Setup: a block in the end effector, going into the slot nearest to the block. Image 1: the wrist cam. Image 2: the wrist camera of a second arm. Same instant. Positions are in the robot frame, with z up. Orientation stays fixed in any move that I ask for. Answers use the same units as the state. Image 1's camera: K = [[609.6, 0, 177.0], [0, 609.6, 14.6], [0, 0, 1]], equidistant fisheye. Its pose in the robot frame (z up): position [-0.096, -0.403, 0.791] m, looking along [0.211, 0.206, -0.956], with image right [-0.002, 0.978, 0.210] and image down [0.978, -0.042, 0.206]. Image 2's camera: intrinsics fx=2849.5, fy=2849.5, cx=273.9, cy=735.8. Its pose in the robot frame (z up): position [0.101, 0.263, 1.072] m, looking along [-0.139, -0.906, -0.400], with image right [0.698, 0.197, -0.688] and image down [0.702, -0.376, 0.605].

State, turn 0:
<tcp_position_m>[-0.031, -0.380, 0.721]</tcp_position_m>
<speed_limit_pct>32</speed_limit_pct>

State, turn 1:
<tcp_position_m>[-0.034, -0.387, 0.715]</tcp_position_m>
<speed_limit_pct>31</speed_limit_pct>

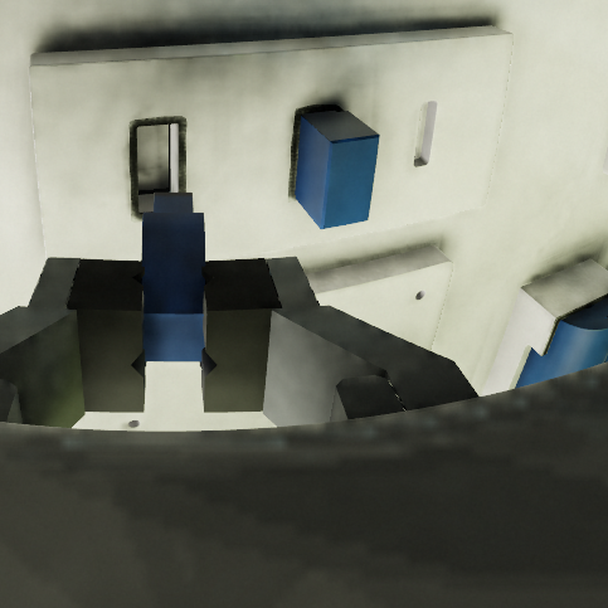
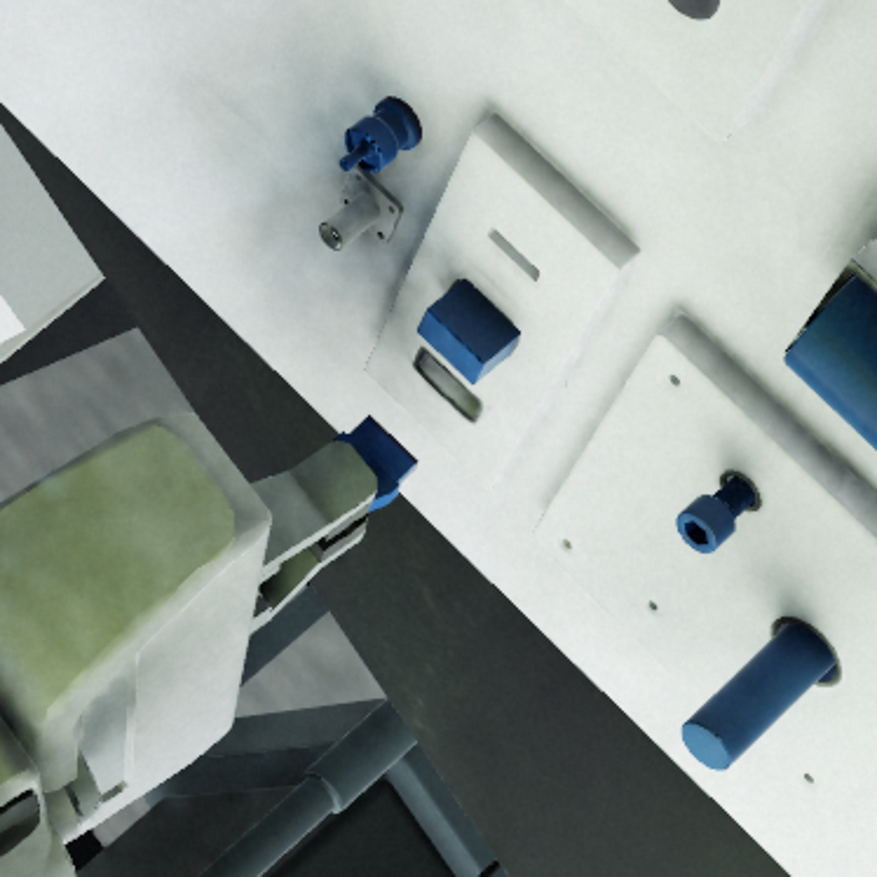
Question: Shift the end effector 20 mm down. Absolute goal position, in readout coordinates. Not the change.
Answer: [-0.034, -0.387, 0.695]
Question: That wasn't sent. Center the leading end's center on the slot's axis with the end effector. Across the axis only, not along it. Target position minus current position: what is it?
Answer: [-0.002, 0.002, 0.000]
